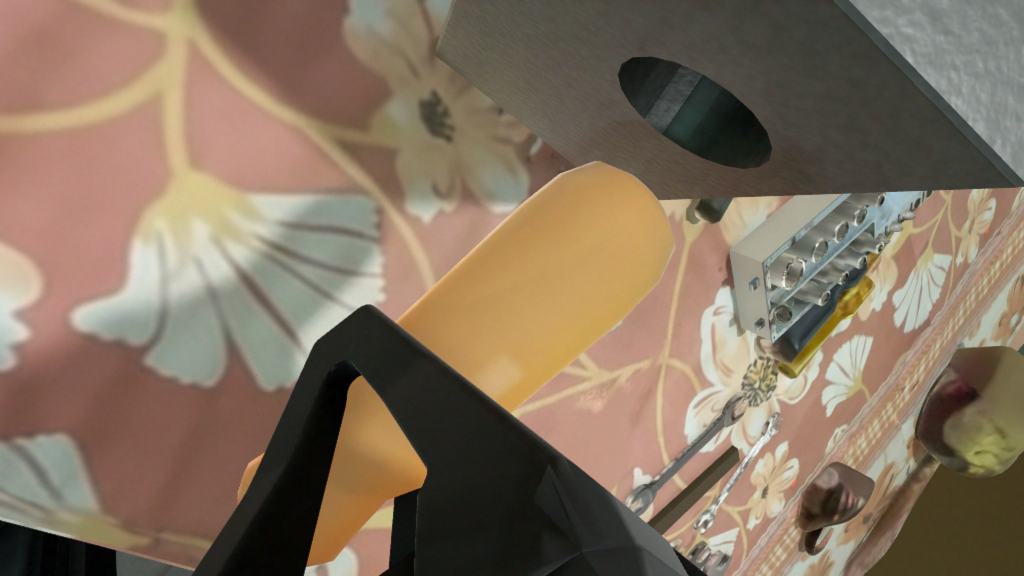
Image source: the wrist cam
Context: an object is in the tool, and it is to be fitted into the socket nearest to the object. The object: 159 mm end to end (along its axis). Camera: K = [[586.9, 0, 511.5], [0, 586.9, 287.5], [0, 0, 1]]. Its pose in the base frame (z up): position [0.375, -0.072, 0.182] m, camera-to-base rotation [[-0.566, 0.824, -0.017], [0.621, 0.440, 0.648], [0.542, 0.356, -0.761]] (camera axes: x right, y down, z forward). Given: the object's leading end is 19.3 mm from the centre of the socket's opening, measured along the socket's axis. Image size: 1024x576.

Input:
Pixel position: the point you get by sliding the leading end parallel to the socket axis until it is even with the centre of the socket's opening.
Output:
[700, 114]

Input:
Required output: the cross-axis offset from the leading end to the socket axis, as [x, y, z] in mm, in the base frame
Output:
[0.0, 1.2, -2.9]

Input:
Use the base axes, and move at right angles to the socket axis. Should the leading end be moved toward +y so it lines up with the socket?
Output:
yes

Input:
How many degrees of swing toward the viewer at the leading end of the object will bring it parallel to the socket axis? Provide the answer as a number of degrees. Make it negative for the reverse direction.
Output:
-0.2

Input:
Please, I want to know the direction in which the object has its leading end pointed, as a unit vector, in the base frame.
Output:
[-0.97, 0.16, 0.17]

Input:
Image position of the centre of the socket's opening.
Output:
[691, 116]

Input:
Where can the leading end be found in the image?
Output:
[644, 196]

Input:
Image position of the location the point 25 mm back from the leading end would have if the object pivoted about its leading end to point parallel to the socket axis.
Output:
[570, 303]

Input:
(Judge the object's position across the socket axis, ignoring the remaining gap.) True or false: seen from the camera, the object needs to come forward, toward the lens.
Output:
False

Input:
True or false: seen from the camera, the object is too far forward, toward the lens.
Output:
True

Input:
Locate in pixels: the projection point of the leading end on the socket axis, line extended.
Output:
[636, 196]

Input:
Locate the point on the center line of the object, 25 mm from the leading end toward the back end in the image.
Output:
[548, 283]

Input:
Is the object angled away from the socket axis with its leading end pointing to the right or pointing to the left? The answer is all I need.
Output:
right
